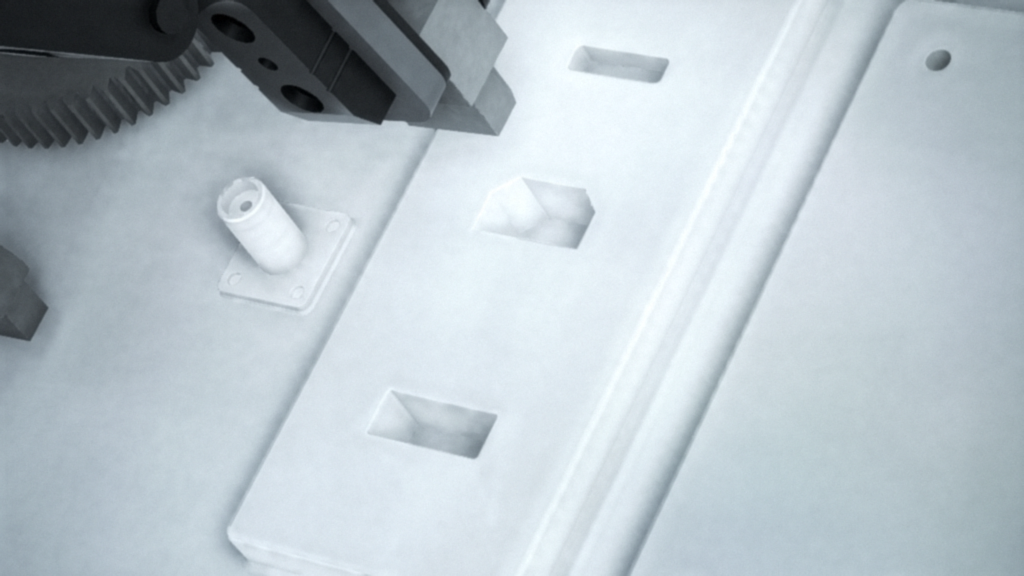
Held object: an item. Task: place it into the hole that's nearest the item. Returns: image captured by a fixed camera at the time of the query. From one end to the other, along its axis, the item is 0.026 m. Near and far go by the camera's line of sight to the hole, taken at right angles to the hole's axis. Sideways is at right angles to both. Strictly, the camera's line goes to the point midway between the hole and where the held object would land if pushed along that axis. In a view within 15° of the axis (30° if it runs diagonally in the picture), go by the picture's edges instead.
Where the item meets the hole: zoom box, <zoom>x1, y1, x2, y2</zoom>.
<zoom>350, 30, 700, 380</zoom>
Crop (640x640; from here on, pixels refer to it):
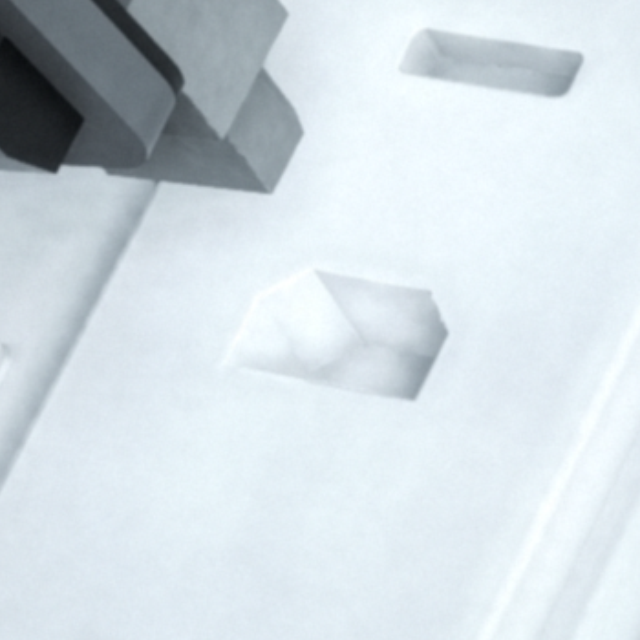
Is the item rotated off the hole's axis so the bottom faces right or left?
right
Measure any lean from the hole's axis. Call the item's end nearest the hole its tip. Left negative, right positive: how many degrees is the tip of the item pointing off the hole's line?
2.7°
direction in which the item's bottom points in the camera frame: [0.45, 0.55, 0.70]
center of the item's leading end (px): x=210, y=143
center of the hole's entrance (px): x=342, y=330
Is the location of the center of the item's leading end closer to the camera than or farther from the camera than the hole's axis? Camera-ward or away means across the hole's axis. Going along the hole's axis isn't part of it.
farther
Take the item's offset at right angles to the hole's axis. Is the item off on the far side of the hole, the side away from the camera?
Yes
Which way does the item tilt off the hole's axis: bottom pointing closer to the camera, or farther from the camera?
closer
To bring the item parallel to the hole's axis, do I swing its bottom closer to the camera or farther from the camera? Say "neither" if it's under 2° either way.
farther
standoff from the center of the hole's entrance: 24.7 mm
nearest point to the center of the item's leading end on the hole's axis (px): x=221, y=154
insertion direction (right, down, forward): [0.39, 0.54, 0.75]
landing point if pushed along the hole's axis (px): x=332, y=319
